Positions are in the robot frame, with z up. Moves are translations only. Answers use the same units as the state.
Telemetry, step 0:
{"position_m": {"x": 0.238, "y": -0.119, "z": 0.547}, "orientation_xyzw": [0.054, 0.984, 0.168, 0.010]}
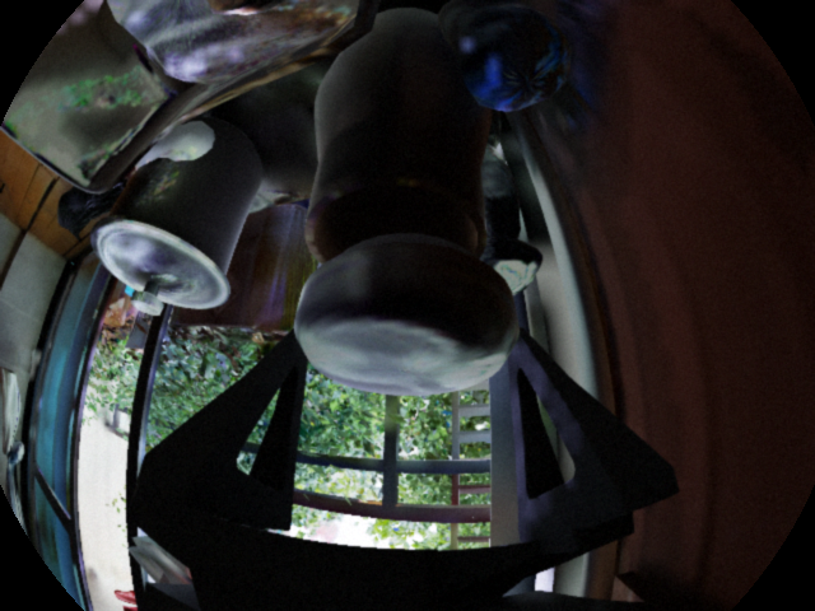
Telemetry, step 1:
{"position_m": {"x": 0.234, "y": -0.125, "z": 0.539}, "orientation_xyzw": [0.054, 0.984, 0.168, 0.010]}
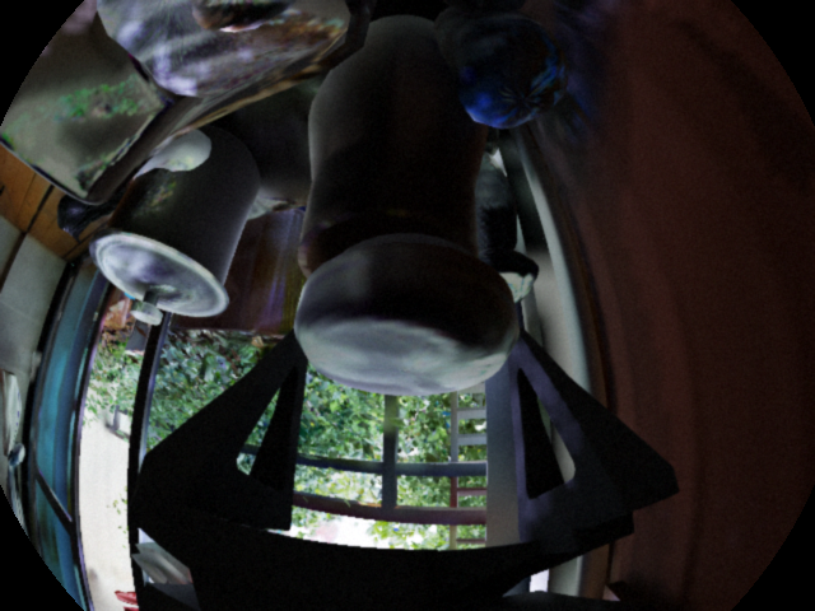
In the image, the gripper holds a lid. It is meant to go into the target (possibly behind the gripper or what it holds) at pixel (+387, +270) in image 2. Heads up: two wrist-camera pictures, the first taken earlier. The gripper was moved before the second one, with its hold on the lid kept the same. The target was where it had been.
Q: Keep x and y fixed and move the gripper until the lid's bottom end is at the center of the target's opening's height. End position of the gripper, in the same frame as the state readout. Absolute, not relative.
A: {"x": 0.234, "y": -0.125, "z": 0.526}

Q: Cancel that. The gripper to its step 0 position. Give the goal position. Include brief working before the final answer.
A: Now at {"x": 0.234, "y": -0.125, "z": 0.539}
Move by {"x": 0.004, "y": 0.006, "z": 0.008}
x: 0.234 + 0.004 = 0.238
y: -0.125 + 0.006 = -0.119
z: 0.539 + 0.008 = 0.547
So: {"x": 0.238, "y": -0.119, "z": 0.547}

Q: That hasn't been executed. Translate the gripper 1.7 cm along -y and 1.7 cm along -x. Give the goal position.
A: {"x": 0.217, "y": -0.142, "z": 0.539}
